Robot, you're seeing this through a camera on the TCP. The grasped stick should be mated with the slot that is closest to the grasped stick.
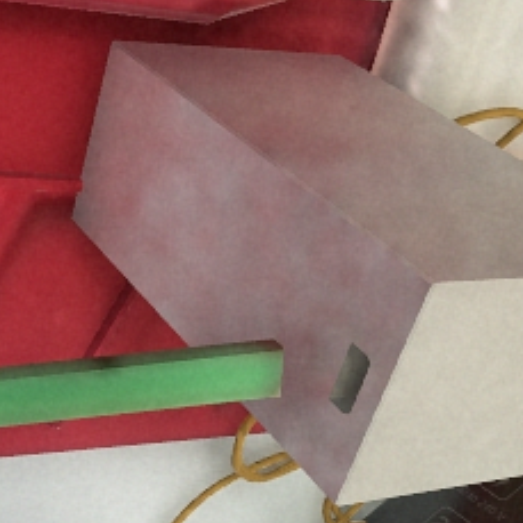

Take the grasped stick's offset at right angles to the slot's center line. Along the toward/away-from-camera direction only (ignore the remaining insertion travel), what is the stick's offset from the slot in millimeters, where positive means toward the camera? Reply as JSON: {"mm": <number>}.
{"mm": -5}
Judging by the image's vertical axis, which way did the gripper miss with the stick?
Up
